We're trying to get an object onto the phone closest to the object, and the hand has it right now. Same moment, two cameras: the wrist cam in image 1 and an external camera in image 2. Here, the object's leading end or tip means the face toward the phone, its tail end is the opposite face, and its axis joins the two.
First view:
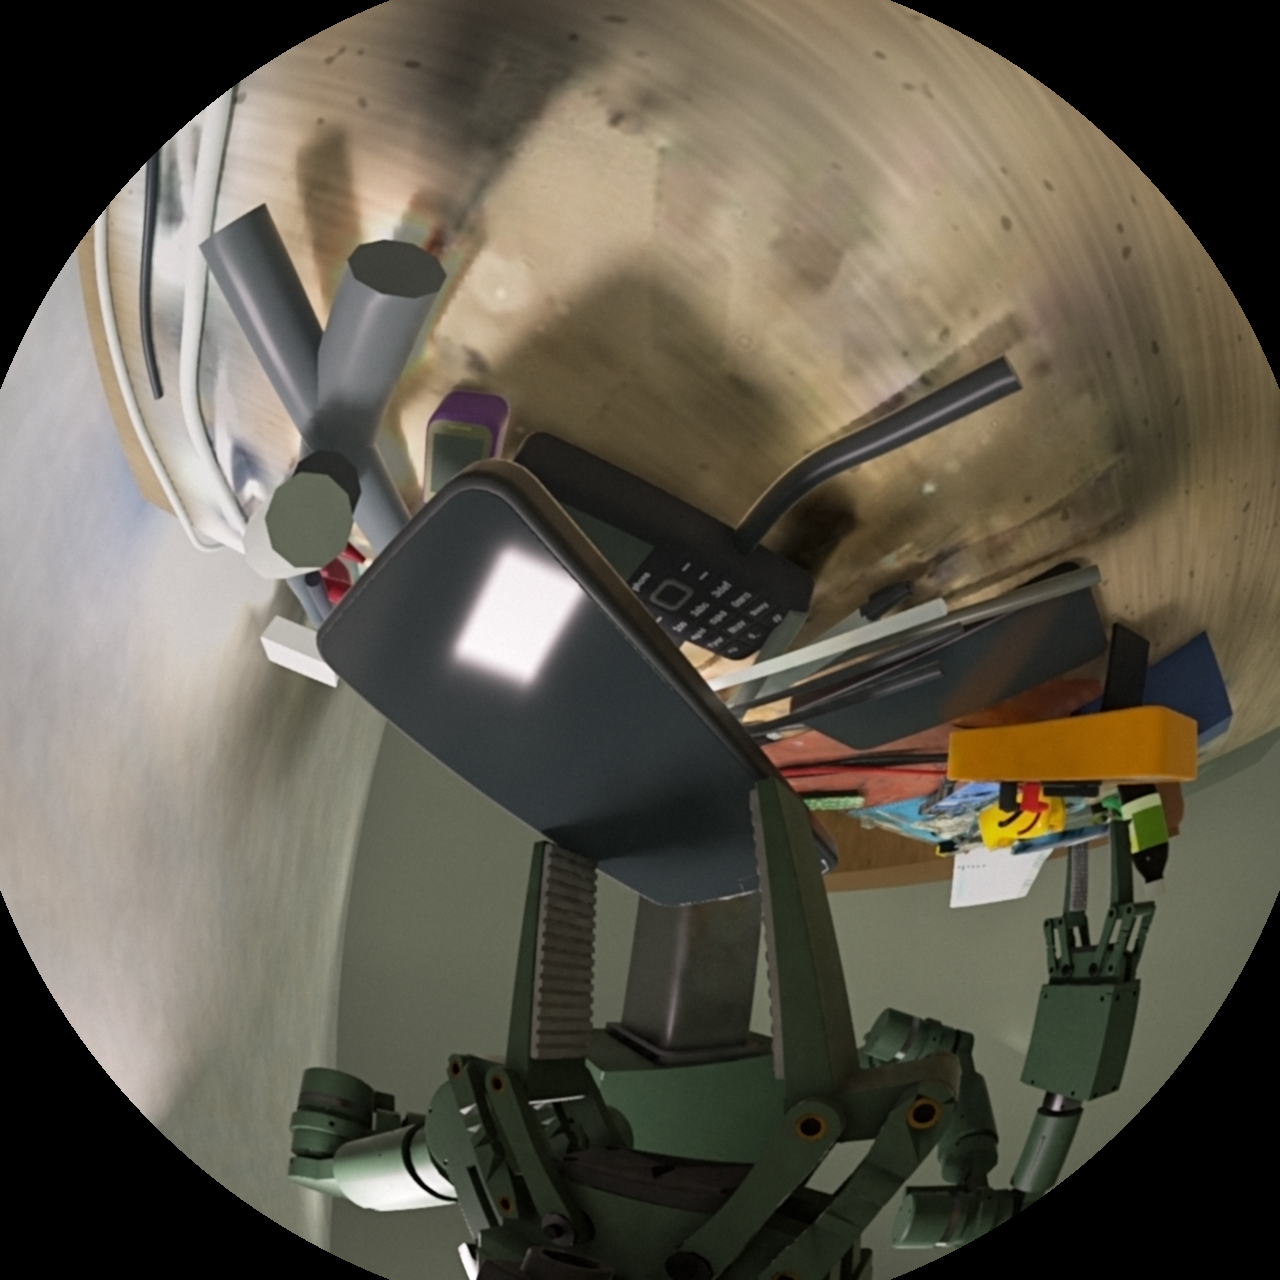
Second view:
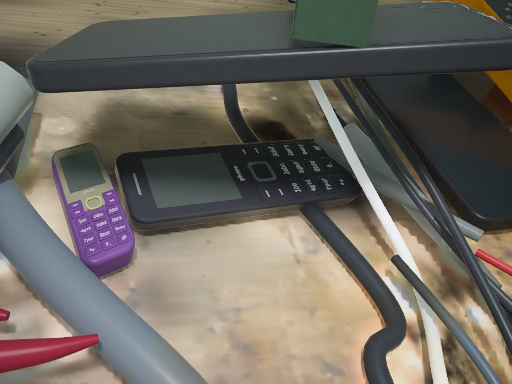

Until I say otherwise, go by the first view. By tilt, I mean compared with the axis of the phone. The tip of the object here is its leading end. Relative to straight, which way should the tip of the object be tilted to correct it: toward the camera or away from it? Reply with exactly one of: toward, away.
toward

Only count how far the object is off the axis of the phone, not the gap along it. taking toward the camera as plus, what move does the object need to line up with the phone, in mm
+3.1 mm

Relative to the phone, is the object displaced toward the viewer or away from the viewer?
Away from the viewer

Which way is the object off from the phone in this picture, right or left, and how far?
Right, 2.2 mm

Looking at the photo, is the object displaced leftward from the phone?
No

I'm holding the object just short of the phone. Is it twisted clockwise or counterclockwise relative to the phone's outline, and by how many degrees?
Clockwise, 22 degrees.

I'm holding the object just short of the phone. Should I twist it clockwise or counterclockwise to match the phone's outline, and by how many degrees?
Counterclockwise, 22 degrees.
